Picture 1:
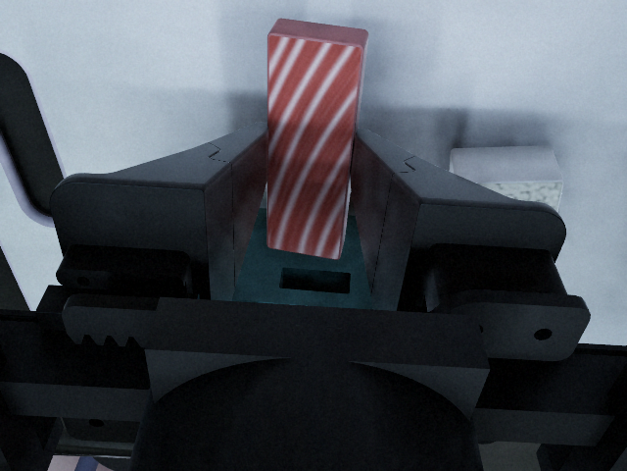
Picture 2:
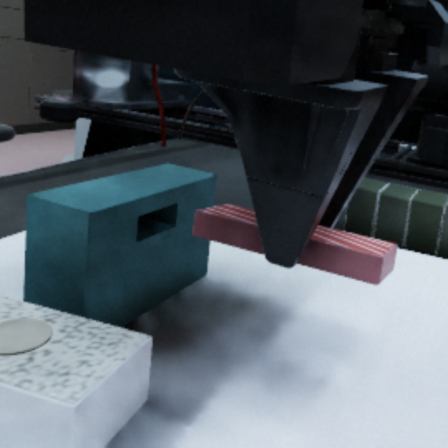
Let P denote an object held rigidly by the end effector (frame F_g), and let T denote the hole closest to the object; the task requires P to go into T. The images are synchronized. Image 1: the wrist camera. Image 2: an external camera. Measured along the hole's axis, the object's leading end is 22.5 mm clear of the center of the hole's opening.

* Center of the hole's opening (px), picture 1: [315, 280]
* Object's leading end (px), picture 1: [305, 244]
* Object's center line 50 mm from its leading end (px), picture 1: [313, 116]
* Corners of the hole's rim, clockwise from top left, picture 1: [282, 267], [350, 272], [349, 294], [278, 288]
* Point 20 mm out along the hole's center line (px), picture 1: [317, 240]
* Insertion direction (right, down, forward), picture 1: [-0.03, 0.75, 0.66]
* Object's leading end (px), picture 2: [210, 218]
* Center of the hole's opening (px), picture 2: [158, 221]
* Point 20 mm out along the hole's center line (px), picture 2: [198, 232]
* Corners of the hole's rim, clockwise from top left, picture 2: [138, 216], [177, 202], [175, 226], [136, 242]
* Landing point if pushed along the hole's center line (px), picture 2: [164, 206]
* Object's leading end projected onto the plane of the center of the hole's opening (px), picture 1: [304, 290]
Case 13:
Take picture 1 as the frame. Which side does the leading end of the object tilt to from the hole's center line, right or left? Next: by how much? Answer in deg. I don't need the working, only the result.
Left, 1°
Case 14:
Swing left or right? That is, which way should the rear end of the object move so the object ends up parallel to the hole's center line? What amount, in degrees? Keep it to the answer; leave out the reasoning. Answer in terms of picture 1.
Left, 1°
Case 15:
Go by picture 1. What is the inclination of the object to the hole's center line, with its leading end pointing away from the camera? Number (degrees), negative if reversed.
1
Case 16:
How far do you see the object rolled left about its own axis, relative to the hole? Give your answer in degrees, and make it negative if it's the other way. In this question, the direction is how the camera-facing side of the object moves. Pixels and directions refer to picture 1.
6
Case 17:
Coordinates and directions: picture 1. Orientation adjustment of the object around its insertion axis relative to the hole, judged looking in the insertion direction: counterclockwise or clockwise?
counterclockwise
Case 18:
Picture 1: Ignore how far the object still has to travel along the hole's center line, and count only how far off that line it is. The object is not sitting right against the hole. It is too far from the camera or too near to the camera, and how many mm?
Too near to the camera, by 5.5 mm.
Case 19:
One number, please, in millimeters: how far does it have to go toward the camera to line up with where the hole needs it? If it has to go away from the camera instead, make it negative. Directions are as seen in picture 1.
-5.5 mm
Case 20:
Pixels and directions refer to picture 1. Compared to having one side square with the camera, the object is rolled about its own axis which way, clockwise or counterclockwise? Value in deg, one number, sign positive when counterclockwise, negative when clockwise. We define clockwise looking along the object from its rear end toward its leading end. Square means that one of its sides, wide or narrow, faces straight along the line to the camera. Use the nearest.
-9
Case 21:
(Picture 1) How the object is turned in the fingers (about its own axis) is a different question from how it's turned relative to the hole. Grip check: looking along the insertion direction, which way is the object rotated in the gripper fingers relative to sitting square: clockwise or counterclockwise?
Clockwise
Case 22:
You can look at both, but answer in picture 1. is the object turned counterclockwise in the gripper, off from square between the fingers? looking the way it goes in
no
